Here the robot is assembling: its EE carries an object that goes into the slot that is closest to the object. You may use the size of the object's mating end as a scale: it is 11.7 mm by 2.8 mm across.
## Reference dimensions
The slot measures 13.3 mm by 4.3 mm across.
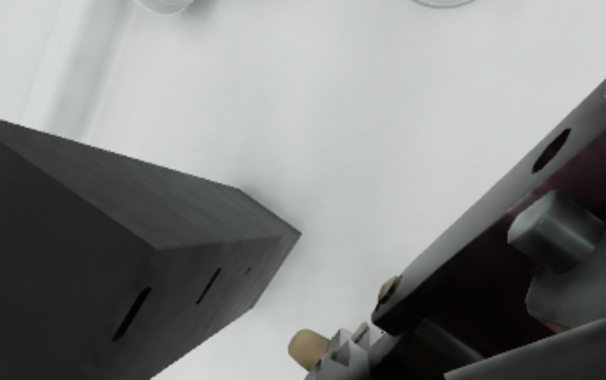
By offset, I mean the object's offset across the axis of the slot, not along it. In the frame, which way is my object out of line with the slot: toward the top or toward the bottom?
top
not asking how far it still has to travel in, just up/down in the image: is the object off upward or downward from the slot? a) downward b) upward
b
